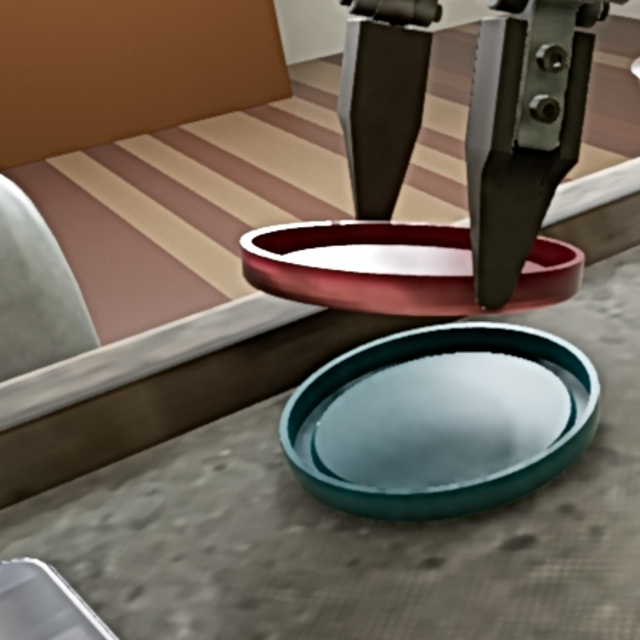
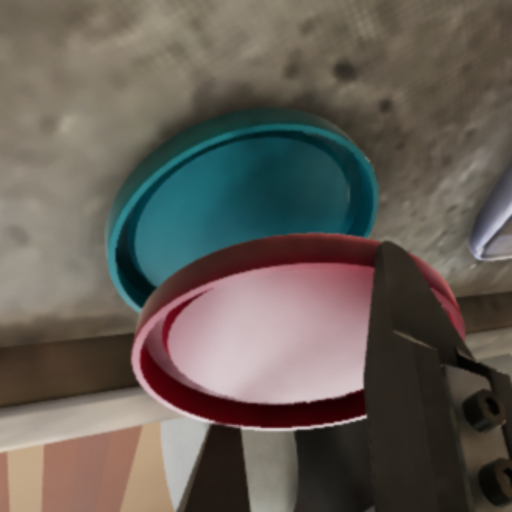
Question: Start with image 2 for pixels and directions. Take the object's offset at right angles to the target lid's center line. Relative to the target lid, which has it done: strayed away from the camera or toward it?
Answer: away
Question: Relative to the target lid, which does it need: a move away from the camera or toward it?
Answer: toward
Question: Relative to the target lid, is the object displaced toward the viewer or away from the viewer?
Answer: Away from the viewer
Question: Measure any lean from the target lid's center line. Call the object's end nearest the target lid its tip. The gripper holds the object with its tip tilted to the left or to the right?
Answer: The tip is tilted to the right.
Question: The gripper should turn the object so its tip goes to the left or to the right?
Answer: So the tip goes to the left.
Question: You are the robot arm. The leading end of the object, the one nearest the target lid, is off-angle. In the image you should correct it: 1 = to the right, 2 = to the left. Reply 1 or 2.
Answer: 2
